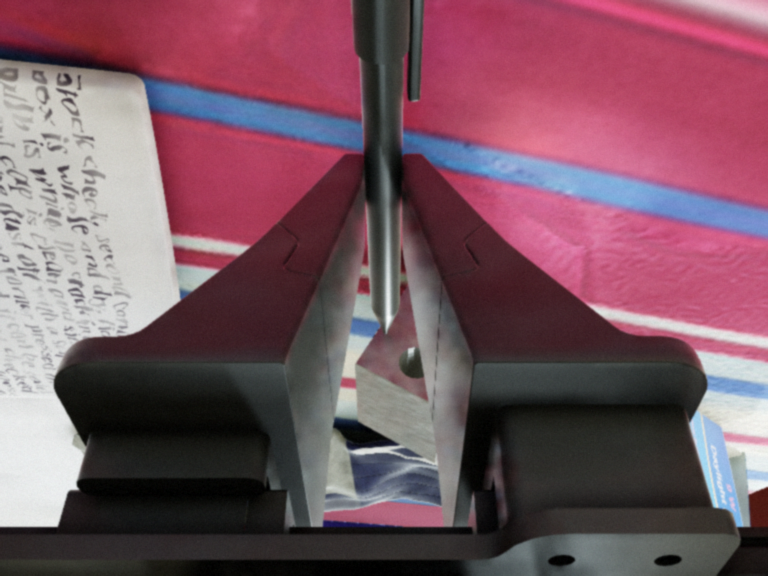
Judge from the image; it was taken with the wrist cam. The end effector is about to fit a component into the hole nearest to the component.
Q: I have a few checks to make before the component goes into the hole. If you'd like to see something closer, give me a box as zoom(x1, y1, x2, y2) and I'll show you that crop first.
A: zoom(280, 270, 440, 430)
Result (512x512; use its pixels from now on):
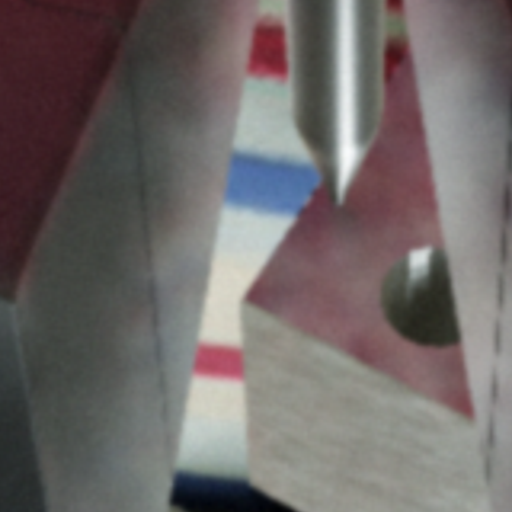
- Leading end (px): (338, 201)
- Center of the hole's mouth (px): (435, 297)
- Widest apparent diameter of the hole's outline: 112 px
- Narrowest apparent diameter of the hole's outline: 98 px
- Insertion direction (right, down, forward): [-0.01, 0.53, 0.85]
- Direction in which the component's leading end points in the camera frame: [0.01, 0.52, 0.86]

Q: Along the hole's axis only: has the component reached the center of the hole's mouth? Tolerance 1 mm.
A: Yes
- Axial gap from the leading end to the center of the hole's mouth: 0 mm
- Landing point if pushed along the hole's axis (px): (338, 203)

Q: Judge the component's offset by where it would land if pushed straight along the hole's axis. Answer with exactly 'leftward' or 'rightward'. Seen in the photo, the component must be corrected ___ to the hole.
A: rightward

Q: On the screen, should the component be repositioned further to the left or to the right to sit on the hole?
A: It should be repositioned further to the right.

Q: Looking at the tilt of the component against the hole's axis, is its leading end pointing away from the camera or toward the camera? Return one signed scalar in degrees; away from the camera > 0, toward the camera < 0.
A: 1

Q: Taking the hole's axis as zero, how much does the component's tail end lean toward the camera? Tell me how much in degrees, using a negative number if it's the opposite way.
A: 1

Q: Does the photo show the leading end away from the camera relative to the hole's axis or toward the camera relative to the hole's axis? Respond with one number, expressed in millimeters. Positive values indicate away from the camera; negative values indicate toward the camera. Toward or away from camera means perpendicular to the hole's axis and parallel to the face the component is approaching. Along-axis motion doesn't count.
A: 8

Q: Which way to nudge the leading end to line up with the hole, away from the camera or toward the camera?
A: Toward
